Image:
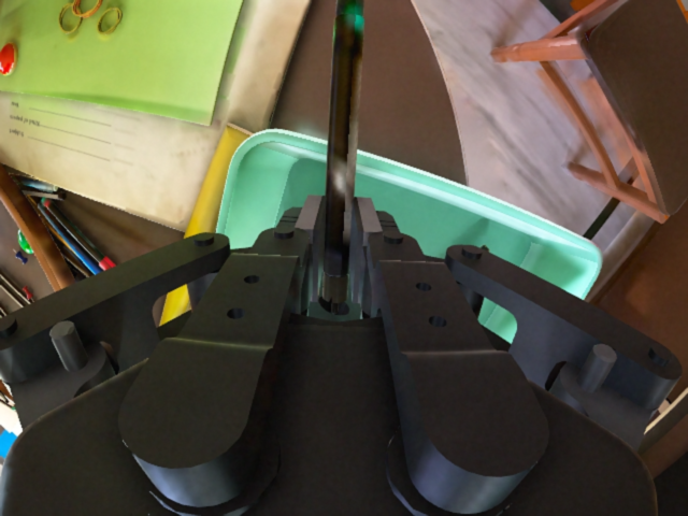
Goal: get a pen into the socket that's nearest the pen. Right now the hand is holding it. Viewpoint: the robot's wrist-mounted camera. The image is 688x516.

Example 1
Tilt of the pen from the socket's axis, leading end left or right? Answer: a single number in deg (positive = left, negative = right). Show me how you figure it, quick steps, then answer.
Leading end at [334, 313]
50 mm back along its center line: [340, 185]
If it were straight, that would be at [380, 195]
The difference has a component of 41.6 px left
At about 2.97 px/mm, that's 41.6 / 2.97 = 14.0 mm
Its back end leans asin(14.0 / 50) = 16° that way, so its leading end points right
So: -16
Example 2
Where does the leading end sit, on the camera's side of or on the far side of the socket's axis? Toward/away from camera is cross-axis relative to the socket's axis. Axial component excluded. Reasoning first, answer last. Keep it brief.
Leading end at [334, 313], socket at [334, 305]
Gap along the axis ≈ 0.8 mm
Pushed straight in, it lands at [333, 315]
Its miss has a component of 9.4 px towards the camera
Scale that way ≈ 1.37 px/mm
Offset = 9.4 / 1.37 = 6.9 mm
So: camera's side
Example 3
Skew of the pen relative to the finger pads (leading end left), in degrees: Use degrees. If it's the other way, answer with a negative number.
0
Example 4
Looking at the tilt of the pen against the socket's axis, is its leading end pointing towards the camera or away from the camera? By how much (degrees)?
towards, 3°
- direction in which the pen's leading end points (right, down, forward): [-0.05, 0.93, 0.36]
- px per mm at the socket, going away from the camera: 1.3
